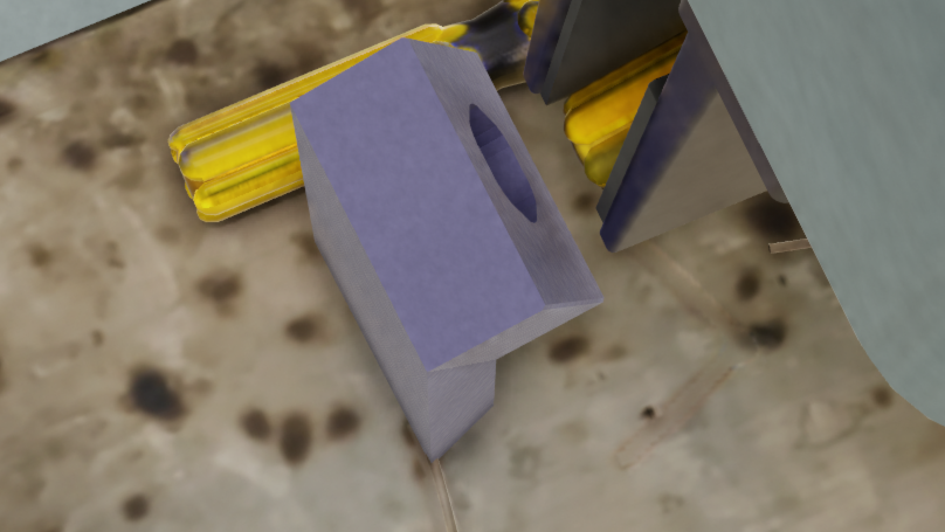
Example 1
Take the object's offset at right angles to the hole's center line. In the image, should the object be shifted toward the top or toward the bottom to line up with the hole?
Toward the top
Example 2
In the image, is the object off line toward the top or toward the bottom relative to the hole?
Toward the bottom
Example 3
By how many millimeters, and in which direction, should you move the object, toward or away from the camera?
9.5 mm toward the camera
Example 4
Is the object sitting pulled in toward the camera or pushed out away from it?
Pushed out away from the camera, 9.5 mm.
